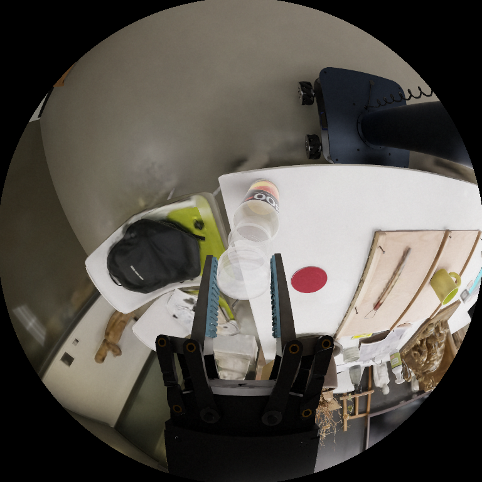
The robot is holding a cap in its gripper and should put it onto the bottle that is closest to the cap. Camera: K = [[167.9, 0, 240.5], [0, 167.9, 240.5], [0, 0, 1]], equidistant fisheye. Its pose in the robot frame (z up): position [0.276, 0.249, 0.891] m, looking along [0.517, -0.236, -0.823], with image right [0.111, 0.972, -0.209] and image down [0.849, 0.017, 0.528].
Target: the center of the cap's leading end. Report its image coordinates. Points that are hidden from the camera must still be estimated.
(244, 266)
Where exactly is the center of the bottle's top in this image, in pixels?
(246, 253)
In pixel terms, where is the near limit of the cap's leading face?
(250, 244)
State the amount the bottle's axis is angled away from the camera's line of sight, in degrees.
38
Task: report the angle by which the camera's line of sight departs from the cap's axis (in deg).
40
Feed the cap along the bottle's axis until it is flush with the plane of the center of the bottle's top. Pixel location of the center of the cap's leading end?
(246, 258)
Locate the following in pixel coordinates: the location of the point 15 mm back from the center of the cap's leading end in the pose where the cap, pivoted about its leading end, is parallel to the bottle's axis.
(240, 278)
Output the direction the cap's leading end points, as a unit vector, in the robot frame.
[0.00, -0.19, -0.98]
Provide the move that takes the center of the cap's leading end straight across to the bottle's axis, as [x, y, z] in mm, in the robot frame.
[-4.9, 1.0, 0.0]
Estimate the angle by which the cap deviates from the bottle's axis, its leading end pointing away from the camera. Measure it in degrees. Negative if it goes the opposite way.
4
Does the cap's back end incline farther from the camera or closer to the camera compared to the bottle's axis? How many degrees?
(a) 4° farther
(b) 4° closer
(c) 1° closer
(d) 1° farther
b
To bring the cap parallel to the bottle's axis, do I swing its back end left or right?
left
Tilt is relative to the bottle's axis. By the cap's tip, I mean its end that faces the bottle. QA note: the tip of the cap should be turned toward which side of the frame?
Right
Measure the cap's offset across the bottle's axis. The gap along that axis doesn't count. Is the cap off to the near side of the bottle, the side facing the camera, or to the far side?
far
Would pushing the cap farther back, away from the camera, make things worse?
Yes
